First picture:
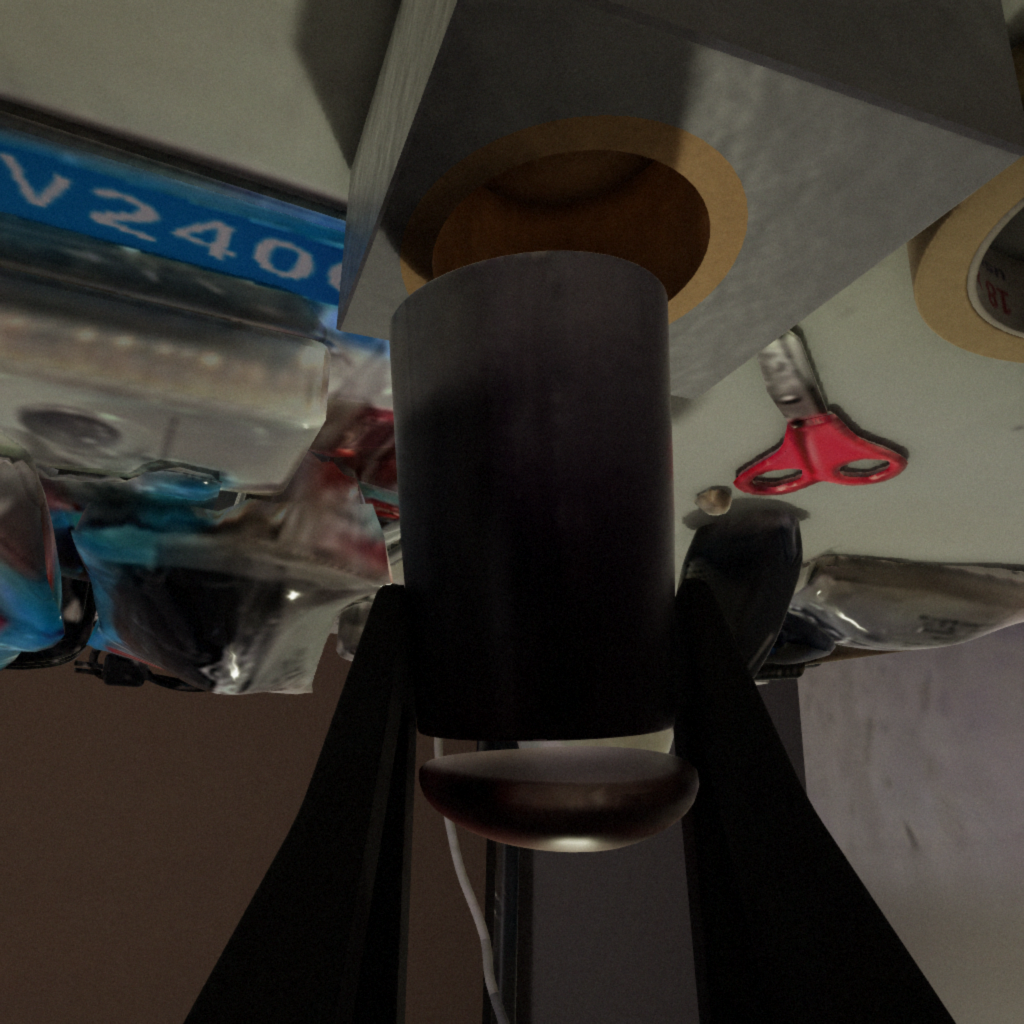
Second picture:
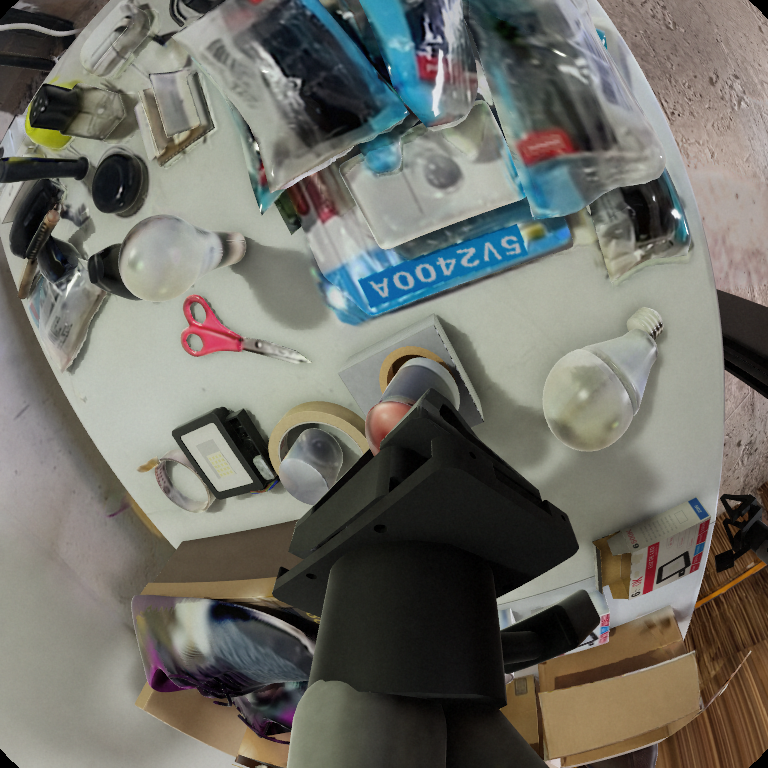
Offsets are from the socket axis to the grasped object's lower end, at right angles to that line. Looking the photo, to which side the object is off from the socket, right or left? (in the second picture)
Right
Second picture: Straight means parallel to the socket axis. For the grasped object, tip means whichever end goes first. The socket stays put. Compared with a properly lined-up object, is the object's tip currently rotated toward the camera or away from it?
The tip is rotated 3° away from the camera.
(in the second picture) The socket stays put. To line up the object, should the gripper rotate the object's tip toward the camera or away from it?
Rotate the tip 3° toward the camera.
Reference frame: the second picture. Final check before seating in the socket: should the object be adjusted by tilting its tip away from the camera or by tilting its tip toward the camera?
It should be adjusted by tilting its tip 3° toward the camera.
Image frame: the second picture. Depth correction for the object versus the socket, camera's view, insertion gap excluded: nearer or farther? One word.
farther
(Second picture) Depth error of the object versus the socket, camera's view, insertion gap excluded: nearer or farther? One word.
nearer
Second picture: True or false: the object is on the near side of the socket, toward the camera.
True
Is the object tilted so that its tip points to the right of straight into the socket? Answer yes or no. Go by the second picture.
yes
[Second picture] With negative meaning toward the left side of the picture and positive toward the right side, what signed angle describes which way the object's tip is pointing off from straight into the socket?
+9°
